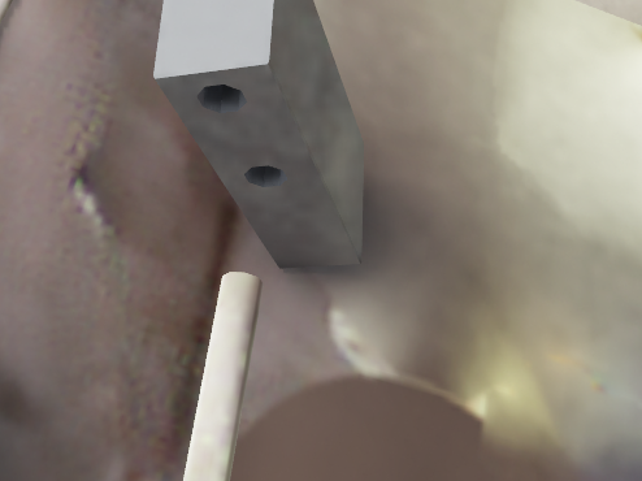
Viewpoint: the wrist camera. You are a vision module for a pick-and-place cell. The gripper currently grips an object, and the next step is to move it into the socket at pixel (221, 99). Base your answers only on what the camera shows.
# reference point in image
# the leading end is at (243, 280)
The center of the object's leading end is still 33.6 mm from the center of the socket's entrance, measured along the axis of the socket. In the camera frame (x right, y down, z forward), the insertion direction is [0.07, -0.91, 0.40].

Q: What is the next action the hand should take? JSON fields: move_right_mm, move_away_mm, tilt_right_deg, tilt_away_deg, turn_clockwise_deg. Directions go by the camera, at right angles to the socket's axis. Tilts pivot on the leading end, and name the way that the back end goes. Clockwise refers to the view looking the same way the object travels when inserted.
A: {"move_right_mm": -5.3, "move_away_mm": 8.2, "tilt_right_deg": 5, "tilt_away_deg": -1, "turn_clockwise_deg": 0}
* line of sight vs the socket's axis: 56°
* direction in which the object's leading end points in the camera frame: [0.17, -0.91, 0.38]
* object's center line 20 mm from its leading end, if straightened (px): (231, 428)
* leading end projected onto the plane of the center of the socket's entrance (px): (259, 70)
